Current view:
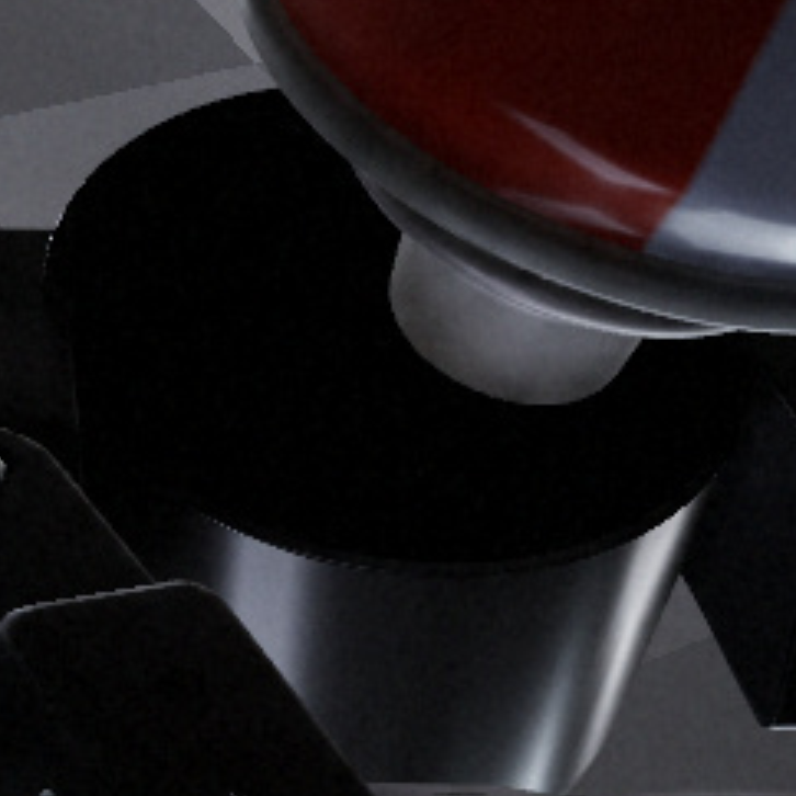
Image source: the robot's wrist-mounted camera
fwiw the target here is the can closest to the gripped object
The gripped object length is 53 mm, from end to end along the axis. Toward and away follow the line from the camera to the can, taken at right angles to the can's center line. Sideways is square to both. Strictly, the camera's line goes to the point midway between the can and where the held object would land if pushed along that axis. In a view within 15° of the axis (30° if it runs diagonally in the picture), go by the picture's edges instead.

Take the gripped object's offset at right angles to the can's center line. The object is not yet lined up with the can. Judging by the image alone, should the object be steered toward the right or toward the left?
Toward the right
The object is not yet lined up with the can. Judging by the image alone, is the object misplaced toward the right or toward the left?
Toward the left
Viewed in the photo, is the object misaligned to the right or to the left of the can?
Left
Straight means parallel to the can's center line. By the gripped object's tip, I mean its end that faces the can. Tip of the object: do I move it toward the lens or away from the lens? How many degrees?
Away from the lens, 4°
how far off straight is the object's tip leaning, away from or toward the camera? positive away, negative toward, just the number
-4°
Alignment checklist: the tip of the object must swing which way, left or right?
right
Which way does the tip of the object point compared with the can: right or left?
Left
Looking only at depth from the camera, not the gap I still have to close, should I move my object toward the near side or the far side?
Toward the near side.
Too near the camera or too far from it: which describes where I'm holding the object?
Too far from it.
